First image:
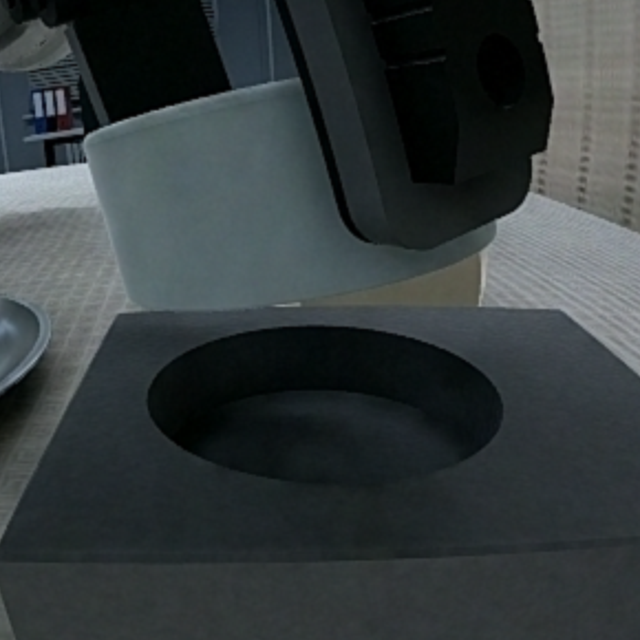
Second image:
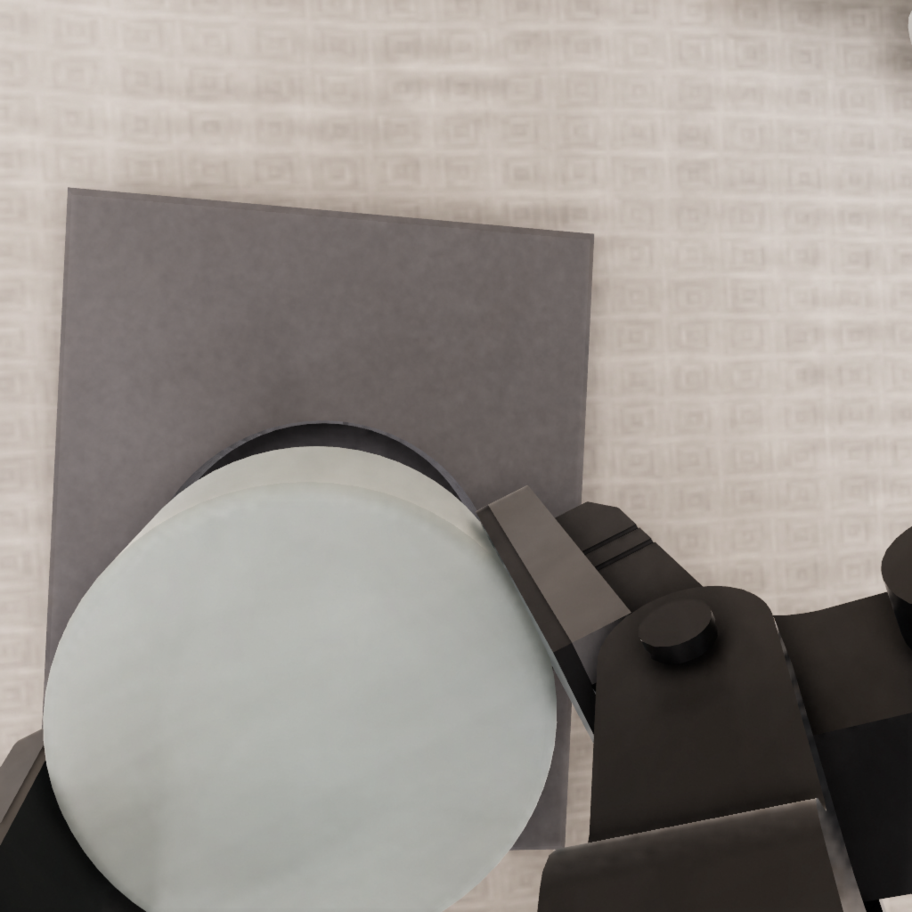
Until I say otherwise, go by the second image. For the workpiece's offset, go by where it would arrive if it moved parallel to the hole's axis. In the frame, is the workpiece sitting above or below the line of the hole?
Below
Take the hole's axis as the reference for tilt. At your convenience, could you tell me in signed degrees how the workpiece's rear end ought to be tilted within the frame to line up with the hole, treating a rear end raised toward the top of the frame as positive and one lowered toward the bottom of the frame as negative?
+10°
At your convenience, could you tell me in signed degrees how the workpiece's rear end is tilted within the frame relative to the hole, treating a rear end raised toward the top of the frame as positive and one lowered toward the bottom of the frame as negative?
-10°
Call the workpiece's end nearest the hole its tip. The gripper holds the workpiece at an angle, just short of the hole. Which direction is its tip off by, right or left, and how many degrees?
Right, 2 degrees
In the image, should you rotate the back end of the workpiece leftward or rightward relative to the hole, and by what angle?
Rightward, 2°
